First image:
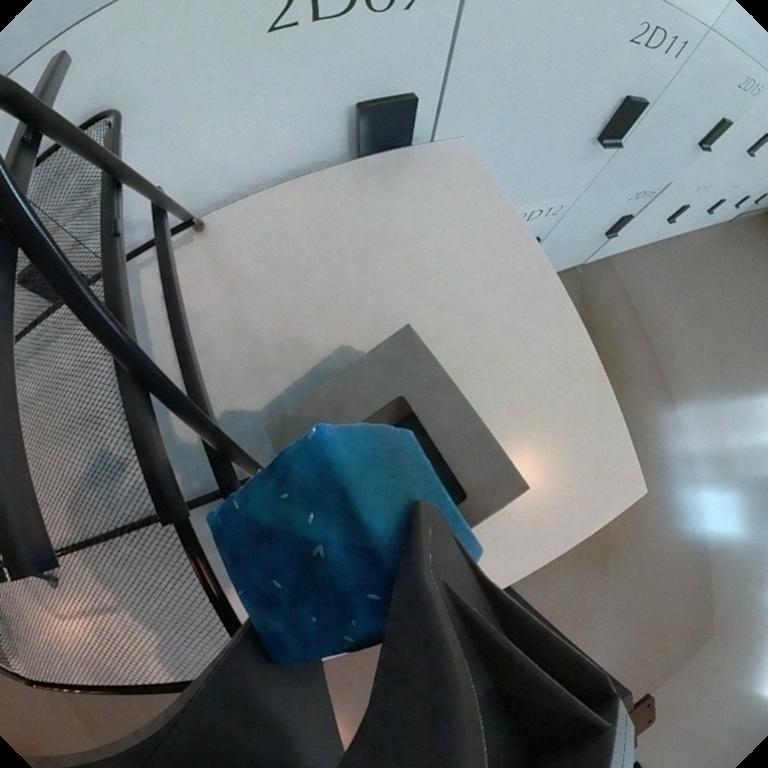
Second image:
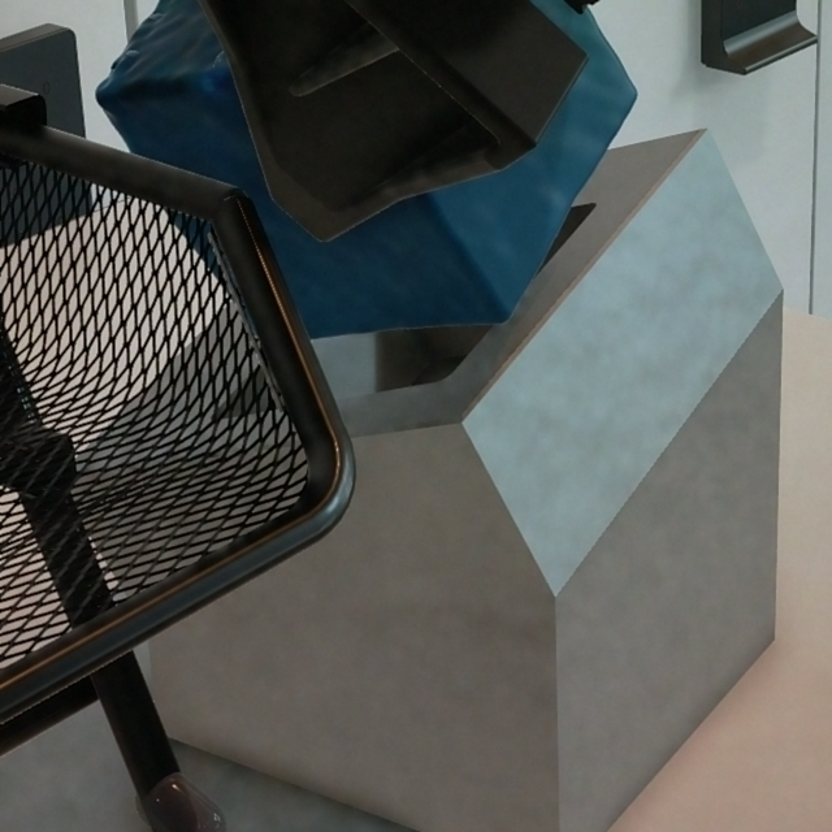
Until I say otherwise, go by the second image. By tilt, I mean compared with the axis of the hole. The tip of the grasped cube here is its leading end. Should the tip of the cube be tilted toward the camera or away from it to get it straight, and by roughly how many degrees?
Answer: Toward the camera, 13°

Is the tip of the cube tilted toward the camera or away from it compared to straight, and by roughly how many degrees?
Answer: Away from the camera, 13°

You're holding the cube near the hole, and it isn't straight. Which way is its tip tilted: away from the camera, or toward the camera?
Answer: away

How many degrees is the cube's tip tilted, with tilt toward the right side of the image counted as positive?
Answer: 5°

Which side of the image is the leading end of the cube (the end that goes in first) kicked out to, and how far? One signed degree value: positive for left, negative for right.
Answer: -5°

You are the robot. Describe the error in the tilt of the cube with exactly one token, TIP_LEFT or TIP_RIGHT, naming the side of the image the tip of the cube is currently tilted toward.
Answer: TIP_RIGHT

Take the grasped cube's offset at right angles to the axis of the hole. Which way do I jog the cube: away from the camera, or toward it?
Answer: away

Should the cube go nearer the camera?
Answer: No

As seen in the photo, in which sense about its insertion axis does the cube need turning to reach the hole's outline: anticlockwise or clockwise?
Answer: anticlockwise

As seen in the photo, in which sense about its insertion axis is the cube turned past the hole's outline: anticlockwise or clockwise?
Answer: clockwise

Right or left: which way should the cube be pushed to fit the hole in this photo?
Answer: It should be pushed to the left.
